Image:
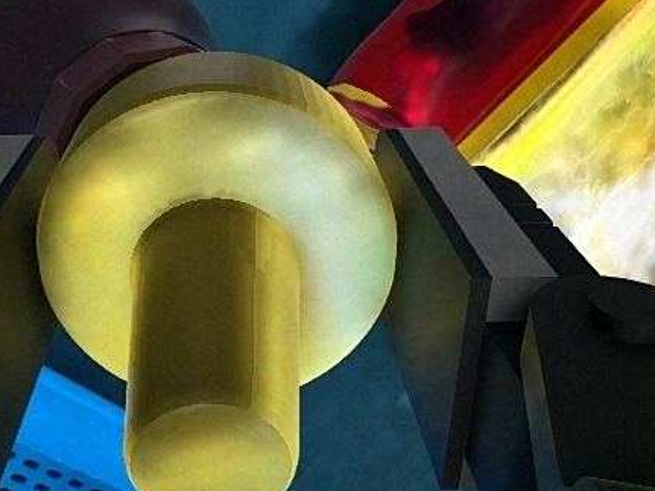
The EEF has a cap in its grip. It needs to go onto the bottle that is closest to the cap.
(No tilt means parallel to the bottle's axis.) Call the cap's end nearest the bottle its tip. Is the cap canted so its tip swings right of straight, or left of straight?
Right
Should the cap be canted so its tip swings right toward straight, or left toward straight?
Left
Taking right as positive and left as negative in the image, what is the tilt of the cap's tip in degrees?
26°
